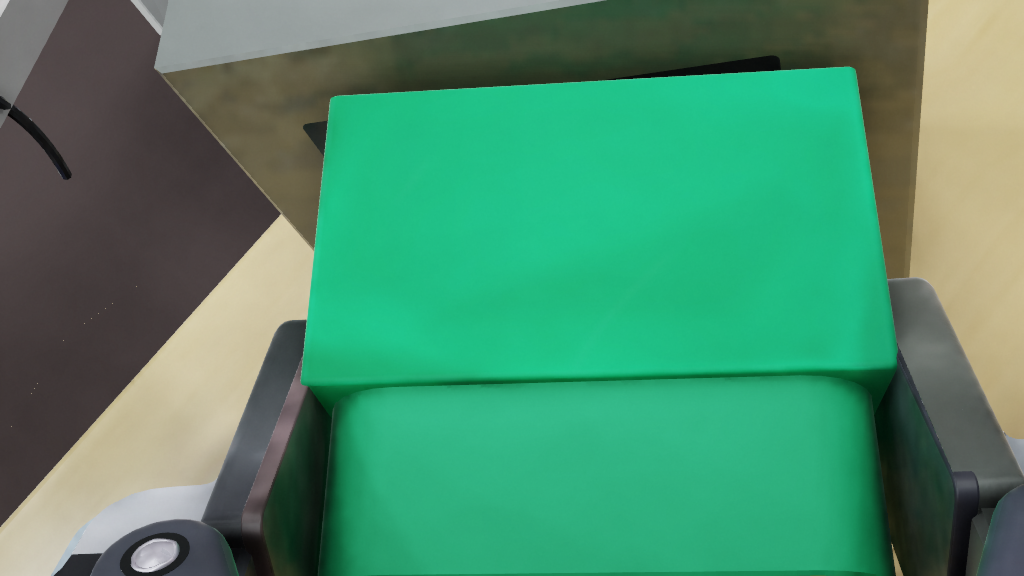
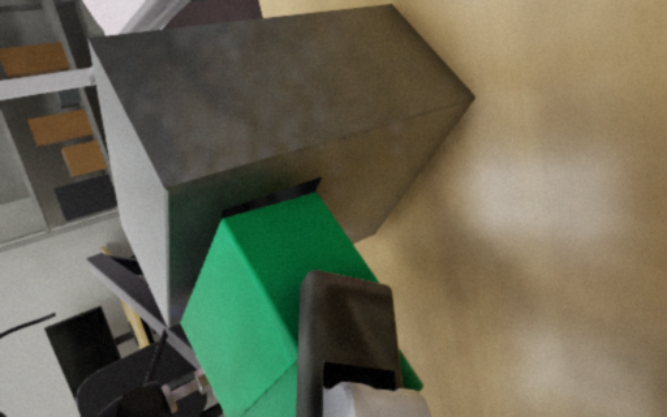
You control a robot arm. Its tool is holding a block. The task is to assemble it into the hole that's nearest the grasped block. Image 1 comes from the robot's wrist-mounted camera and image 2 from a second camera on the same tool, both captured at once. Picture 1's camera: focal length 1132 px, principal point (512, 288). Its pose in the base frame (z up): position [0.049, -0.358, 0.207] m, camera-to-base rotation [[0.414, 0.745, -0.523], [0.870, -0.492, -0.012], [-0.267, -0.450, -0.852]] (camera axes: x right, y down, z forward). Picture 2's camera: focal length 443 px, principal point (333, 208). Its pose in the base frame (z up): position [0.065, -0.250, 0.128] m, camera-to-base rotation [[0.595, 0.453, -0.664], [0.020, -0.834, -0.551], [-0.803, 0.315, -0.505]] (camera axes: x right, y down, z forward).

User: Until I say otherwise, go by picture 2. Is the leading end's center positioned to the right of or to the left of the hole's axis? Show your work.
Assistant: Leading end at (242, 263), hole at (258, 245)
Gap along the axis ≈ 6.8 mm
Pushed straight in, it lands at (233, 245)
Its miss has a component of 22.3 px to the left
Scale that way ≈ 3.07 px/mm
Offset = 22.3 / 3.07 = 7.3 mm
Final answer: left
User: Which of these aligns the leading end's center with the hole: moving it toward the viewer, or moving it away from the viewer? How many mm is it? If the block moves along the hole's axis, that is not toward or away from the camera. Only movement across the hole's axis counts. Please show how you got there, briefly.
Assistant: Picture 2: leading end at (242, 263), hole at (258, 245)
Picture 1: leading end at (592, 152), hole at (556, 160)
Let g be the gap along the axis, d the offset away from picture 2's camera, and s the offset to the right in picture 2
s ≈ -7.3 mm
In picture 2 it looks 2.5 mm out along the axis: 0.93 g + 0.36 d + 0.01 s = 2.5
In picture 1 it looks 4.8 mm across the axis (right is positive): -0.83 d + 0.55 s = 4.8
Solving: g = 6.9 mm, d = -10.6 mm
Final answer: away, 10.6 mm
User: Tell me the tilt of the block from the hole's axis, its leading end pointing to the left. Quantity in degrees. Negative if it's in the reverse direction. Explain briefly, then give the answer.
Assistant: Leading end at (242, 263)
30 mm back along its center line: (290, 346)
If it were straight, that would be at (289, 347)
The difference has a component of 2.0 px to the right
At about 3.52 px/mm, that's 2.0 / 3.52 = 0.6 mm
Its back end leans asin(0.6 / 30) = 1° that way, so its leading end points to the left
Final answer: 1
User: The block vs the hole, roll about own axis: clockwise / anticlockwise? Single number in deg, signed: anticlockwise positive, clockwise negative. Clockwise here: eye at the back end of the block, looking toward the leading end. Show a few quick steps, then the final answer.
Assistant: Across its leading end, its midline runs from (196, 279) to (282, 248)
Matched to the hole, that would run from (195, 283) to (284, 244)
So it's rolled about 9° clockwise
Final answer: -9
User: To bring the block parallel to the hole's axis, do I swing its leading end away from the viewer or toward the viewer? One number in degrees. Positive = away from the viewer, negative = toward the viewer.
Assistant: 0
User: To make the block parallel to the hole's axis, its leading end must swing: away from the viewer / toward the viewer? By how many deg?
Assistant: 0°
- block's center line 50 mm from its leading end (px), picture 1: (600, 530)
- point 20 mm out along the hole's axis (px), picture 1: (554, 283)
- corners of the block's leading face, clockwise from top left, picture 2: (221, 218), (318, 191), (256, 291), (179, 323)
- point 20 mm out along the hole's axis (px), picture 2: (286, 294)
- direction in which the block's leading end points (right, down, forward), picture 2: [-0.54, -0.77, 0.34]
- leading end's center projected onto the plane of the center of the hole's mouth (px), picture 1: (592, 110)
